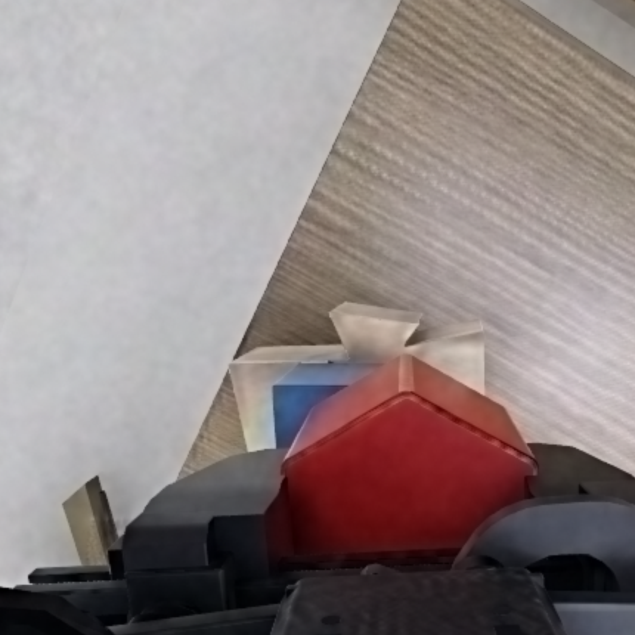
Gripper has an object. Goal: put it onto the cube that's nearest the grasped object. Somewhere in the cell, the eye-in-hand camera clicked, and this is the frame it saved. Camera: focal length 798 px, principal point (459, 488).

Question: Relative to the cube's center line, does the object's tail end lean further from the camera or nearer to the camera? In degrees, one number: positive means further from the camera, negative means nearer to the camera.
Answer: -1

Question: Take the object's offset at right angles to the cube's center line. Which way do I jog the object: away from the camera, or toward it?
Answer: away

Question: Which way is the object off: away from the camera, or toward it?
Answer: toward

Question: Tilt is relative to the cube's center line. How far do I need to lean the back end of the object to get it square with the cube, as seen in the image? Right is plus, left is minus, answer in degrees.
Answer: -3°

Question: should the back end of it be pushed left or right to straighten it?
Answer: left

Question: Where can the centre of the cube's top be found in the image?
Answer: (347, 457)

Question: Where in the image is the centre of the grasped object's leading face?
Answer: (408, 462)

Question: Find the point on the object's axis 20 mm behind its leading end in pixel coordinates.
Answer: (408, 492)

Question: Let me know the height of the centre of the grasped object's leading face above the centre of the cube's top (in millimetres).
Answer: 3.9 mm

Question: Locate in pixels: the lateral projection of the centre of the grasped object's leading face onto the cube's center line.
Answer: (345, 462)

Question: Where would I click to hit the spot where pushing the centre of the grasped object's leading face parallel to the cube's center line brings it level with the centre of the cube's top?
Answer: (409, 457)
